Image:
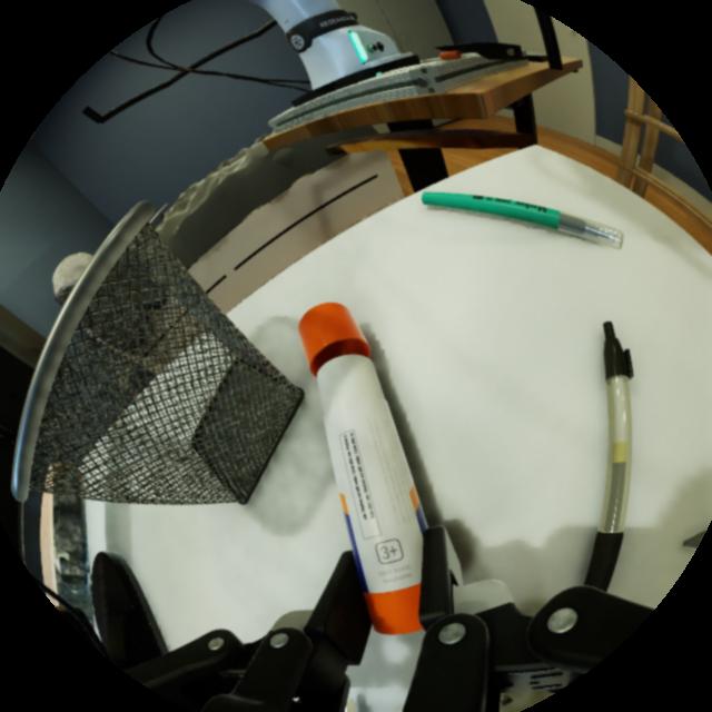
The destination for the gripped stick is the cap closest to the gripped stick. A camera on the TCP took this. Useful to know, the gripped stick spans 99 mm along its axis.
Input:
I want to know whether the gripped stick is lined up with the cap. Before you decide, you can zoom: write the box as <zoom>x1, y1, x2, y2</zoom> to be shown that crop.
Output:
<zoom>230, 290, 540, 600</zoom>
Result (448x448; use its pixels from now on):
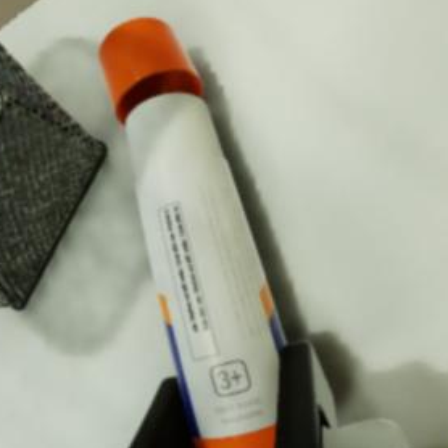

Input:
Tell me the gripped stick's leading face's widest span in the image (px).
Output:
84 px

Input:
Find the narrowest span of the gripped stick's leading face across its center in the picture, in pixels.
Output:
48 px

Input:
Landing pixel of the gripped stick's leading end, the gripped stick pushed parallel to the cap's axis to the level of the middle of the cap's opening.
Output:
(162, 108)

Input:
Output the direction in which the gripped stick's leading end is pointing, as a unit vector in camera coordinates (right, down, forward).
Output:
[-0.23, -0.76, 0.61]

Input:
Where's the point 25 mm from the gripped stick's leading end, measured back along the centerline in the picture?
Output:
(187, 196)

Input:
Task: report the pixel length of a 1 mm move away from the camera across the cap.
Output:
2.0

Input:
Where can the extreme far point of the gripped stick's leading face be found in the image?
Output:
(175, 140)

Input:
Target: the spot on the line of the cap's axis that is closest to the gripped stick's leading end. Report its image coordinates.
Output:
(165, 115)

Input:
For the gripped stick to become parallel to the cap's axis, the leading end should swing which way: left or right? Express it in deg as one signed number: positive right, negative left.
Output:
-7

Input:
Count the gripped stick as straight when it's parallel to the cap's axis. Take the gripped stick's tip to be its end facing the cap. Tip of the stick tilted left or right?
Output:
Right

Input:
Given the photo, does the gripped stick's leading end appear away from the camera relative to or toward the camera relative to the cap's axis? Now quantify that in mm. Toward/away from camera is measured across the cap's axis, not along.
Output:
away, 2.8 mm

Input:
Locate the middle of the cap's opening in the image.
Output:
(160, 102)

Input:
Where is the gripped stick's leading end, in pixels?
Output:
(167, 120)

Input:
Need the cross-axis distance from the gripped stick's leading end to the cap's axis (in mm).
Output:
2.8 mm
